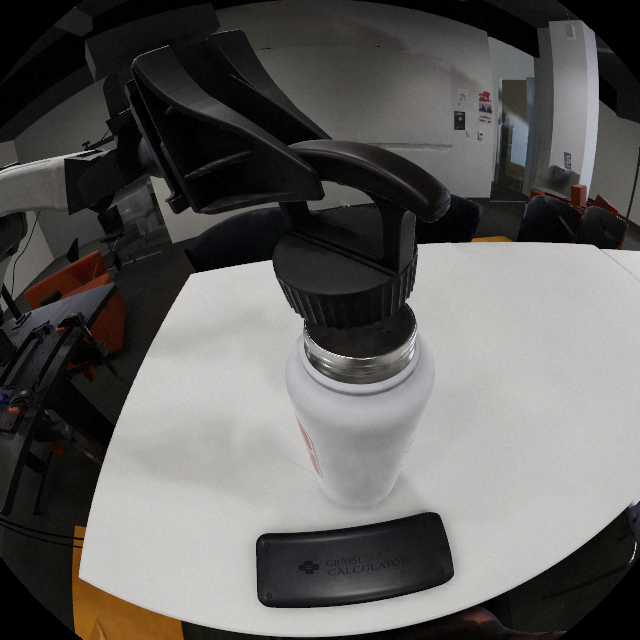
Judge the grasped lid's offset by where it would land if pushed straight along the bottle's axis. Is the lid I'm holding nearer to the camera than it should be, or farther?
It's farther than it should be.

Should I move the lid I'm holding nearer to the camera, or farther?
I should move it nearer.

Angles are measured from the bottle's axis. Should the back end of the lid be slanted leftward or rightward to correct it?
It should be slanted rightward.

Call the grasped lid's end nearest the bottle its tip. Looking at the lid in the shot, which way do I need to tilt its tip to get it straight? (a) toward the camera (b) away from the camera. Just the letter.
a

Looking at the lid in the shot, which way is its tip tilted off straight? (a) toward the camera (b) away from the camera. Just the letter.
b

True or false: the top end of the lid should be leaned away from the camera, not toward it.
True

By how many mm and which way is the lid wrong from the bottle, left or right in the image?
5 mm left

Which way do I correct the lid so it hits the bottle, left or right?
right
